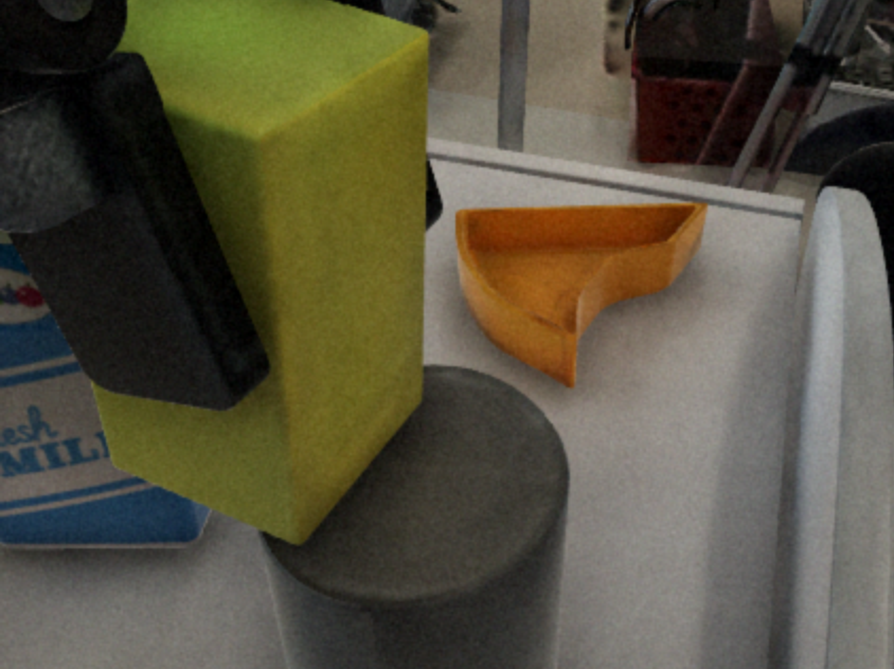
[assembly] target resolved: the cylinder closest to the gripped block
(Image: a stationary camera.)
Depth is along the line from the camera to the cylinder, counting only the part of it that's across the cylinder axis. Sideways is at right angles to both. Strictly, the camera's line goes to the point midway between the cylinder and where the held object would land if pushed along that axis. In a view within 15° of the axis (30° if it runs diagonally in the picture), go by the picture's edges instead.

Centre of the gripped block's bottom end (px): (277, 432)
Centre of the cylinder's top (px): (413, 471)
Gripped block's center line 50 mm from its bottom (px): (245, 126)
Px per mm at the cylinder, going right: 7.4
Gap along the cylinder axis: 3 mm
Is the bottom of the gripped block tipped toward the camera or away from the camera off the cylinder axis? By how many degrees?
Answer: Away, 1 deg
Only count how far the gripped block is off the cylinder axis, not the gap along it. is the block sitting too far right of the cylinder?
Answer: no
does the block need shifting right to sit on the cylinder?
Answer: yes
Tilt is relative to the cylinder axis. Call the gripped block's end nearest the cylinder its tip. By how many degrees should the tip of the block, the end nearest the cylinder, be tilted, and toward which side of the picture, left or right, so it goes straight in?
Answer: 3° to the right
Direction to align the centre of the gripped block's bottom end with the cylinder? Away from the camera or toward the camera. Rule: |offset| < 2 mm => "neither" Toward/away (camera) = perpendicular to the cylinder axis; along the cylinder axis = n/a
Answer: Toward
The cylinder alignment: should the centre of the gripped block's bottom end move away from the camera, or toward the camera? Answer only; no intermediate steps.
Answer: Toward
